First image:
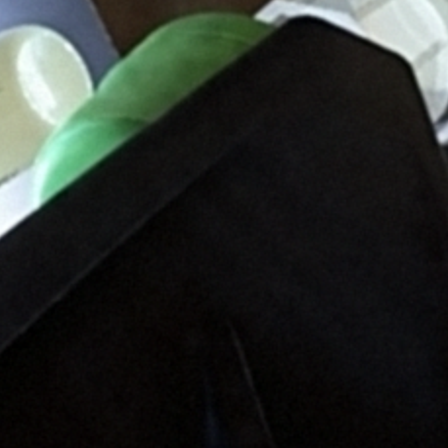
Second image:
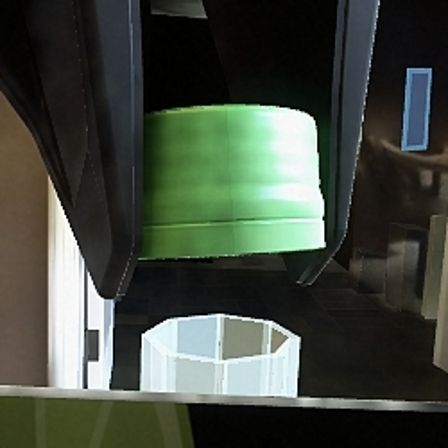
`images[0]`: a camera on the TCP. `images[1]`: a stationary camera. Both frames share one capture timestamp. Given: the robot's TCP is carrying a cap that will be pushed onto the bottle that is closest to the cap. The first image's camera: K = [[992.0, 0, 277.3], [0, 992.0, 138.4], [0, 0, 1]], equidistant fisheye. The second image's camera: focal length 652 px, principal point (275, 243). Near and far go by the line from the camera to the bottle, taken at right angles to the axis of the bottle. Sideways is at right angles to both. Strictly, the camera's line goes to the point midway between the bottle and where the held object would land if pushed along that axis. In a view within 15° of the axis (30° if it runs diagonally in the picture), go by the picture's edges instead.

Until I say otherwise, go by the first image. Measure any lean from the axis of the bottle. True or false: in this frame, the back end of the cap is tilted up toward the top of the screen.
False
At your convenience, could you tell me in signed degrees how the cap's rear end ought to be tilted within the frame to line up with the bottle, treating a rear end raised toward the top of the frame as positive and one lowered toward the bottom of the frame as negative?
+11°
